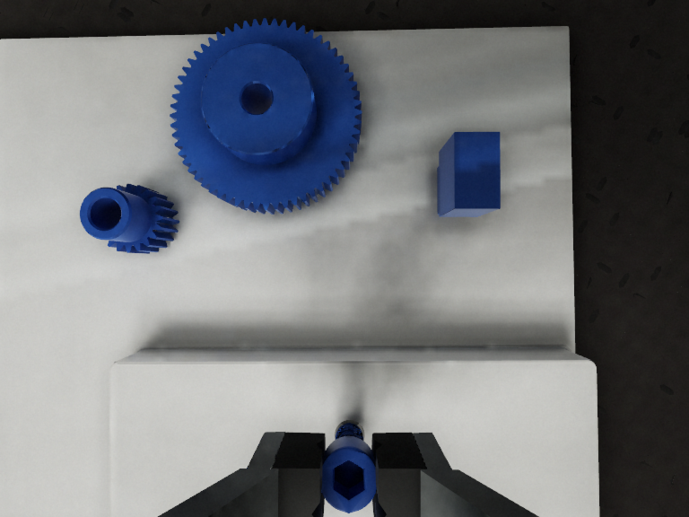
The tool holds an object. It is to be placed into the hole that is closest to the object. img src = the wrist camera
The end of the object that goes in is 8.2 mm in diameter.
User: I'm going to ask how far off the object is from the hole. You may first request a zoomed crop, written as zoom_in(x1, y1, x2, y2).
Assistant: zoom_in(300, 367, 450, 517)
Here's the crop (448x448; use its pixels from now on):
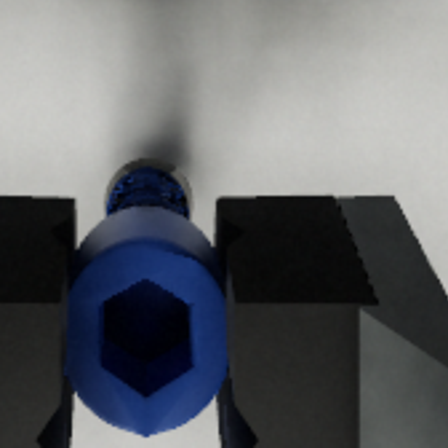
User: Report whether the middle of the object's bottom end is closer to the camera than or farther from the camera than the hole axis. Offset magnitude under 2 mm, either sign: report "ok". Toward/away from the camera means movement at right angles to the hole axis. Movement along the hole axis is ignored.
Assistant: ok
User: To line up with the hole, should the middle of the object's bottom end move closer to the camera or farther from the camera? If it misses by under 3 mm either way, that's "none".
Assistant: none
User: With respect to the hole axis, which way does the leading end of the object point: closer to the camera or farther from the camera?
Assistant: Farther
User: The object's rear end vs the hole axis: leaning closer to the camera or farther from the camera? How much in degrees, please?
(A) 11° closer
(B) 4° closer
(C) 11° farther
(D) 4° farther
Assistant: A
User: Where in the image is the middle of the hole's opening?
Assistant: (149, 203)
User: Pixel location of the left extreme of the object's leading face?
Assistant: (106, 209)
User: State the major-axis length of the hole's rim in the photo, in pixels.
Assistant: 89 px
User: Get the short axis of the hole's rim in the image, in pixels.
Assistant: 86 px
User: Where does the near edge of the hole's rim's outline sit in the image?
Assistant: (149, 158)
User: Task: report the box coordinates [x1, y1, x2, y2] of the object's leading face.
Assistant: [106, 164, 189, 255]
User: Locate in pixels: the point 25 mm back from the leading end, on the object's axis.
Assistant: (146, 316)
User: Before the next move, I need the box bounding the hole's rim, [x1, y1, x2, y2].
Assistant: [106, 159, 192, 247]
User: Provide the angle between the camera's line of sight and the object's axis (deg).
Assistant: 16°
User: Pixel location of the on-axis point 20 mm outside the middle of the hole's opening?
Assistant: (148, 330)
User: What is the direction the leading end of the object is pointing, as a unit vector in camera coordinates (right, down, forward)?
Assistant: [0.02, 0.21, 0.98]
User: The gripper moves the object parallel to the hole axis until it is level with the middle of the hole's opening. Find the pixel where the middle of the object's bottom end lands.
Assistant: (147, 198)
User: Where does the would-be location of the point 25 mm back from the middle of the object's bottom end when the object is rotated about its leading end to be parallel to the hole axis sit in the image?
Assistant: (145, 386)
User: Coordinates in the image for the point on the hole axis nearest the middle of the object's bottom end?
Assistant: (149, 214)
